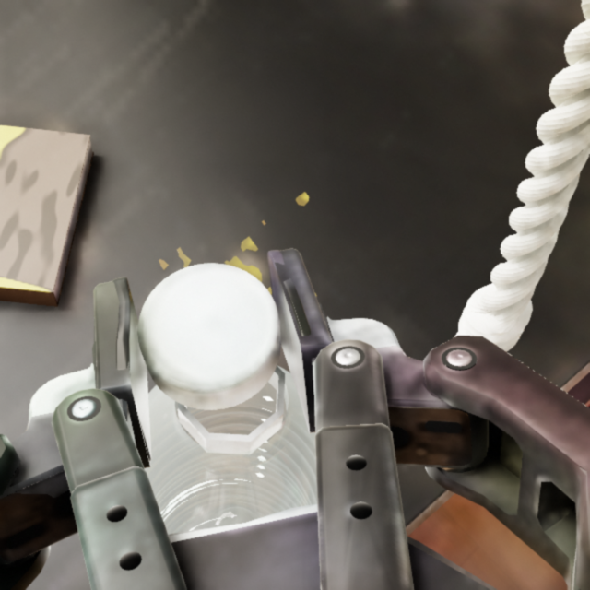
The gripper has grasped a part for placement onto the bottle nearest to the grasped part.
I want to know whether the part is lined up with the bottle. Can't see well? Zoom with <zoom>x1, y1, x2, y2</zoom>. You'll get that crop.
<zoom>30, 250, 330, 550</zoom>
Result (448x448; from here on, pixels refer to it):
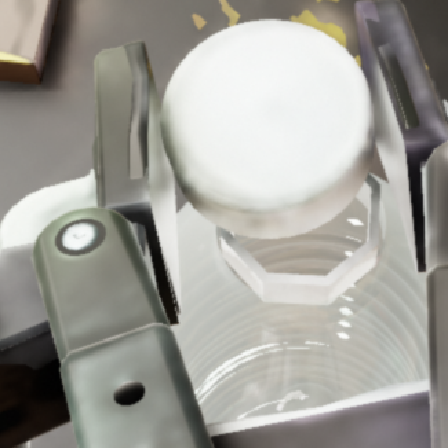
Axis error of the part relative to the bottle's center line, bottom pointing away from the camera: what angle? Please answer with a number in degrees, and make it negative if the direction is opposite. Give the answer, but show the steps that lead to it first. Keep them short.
If it were straight, the part would be seen about 26° from end-on
It's seen about 24° from end-on
Its top leans 26 - 24 = 2° closer to the camera, so its bottom points farther from the camera
So: 2
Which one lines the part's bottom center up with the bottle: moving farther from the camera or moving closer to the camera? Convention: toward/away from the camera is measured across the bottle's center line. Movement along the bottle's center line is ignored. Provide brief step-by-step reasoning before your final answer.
Bottom at (272, 143), bottle at (301, 209)
Gap along the axis ≈ 3.1 mm
Pushed straight on, it lands at (273, 152)
Its miss has a component of 56.9 px farther from the camera
Scale that way ≈ 6.24 px/mm
Offset = 56.9 / 6.24 = 9.1 mm
So: Closer
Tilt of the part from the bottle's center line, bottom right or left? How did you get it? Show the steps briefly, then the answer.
Bottom at (272, 143)
10 mm back along its center line: (266, 115)
If it were straight, that would be at (272, 111)
The difference has a component of 5.7 px left
At about 7.24 px/mm, that's 5.7 / 7.24 = 0.8 mm
Its top leans asin(0.8 / 10) = 5° that way, so its bottom points right
So: Right
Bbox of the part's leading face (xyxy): [171, 53, 374, 239]
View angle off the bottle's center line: 24°
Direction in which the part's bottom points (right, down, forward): [0.01, 0.44, 0.90]
